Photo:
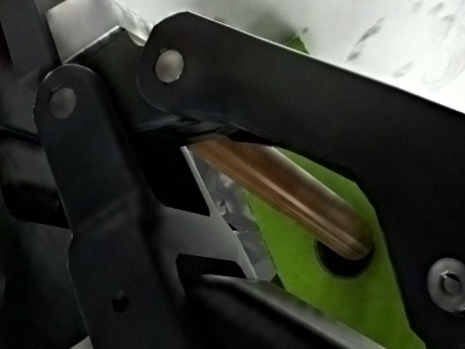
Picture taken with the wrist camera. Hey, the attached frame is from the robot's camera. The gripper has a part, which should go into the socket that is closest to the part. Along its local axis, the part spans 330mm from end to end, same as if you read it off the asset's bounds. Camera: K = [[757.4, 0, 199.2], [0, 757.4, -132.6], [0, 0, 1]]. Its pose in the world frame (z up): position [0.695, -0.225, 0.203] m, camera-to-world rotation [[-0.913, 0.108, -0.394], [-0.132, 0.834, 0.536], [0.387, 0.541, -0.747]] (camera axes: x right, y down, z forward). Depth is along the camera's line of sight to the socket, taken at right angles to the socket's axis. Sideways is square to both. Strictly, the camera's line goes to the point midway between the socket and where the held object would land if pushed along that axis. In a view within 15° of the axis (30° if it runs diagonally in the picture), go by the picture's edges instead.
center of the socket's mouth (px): (343,245)
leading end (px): (354,236)
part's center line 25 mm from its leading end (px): (328,217)
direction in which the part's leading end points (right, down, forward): [0.50, 0.58, 0.64]
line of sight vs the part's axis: 24°
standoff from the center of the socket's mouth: 4 mm
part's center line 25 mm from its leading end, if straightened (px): (340,210)
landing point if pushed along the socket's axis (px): (357,241)

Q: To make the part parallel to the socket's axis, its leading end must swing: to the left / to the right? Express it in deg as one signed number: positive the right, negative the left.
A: -11

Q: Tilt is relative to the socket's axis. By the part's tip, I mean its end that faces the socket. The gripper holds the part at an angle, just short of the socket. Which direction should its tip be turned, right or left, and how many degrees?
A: Left, 11 degrees

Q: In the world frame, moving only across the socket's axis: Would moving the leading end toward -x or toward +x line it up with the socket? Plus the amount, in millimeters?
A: 4 mm +x

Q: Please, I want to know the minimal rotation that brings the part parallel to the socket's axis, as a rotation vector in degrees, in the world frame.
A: [-1, -1, -11]

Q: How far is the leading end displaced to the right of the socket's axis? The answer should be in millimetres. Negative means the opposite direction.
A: 5

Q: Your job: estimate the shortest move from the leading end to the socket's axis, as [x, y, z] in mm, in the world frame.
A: [4.4, 2.5, -1.0]

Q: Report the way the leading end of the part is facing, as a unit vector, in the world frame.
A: [-0.64, 0.77, 0.02]

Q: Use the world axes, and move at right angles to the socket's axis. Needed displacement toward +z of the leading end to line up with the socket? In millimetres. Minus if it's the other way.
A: -1
